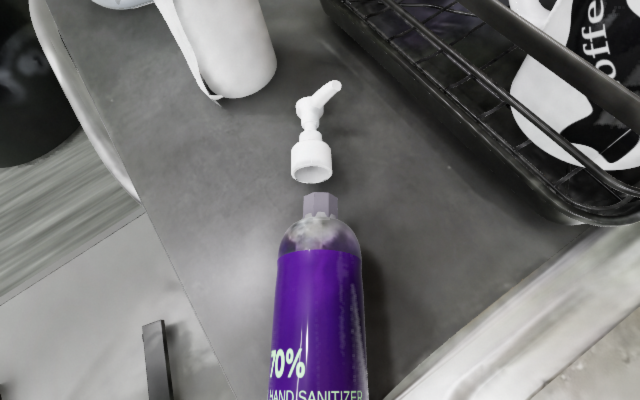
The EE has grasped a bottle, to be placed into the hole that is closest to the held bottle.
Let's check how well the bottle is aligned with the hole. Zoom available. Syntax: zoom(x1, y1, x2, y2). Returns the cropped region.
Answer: zoom(220, 100, 440, 320)
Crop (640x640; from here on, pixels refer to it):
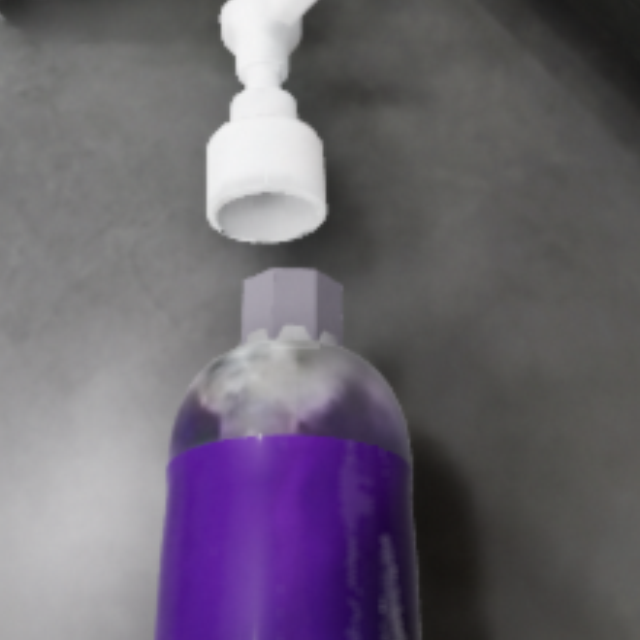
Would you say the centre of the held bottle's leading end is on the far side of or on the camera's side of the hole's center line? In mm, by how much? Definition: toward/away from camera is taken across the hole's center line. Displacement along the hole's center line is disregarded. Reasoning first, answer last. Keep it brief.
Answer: Leading end at (291,291), hole at (267,217)
Gap along the axis ≈ 21.5 mm
Pushed straight in, it lands at (287,202)
Its miss has a component of 14.2 px towards the camera
Scale that way ≈ 2.09 px/mm
Offset = 14.2 / 2.09 = 6.8 mm
Final answer: 6.8 mm to the camera's side
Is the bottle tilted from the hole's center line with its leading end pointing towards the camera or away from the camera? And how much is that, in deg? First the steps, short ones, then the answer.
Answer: If it were straight, the bottle would be seen about 67° from end-on
It's seen about 62° from end-on
Its back end leans 67 - 62 = 5° towards the camera, so its leading end points away from the camera
Final answer: 5° away
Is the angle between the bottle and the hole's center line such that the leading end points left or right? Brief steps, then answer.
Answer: Leading end at (291,291)
50 mm back along its center line: (289,526)
If it were straight, that would be at (302,530)
The difference has a component of 12.3 px left
At about 5.25 px/mm, that's 12.3 / 5.25 = 2.3 mm
Its back end leans asin(2.3 / 50) = 3° that way, so its leading end points right
Final answer: right
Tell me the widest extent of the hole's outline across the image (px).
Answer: 103
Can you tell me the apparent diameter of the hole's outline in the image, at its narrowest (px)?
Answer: 47
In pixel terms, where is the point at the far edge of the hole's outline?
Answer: (268,240)
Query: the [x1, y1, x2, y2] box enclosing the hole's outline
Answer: [215, 192, 318, 239]
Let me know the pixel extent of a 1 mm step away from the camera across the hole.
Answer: 2.0
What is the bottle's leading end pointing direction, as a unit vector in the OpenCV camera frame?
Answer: [0.01, -0.89, 0.46]
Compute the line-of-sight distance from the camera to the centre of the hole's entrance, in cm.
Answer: 22.6 cm
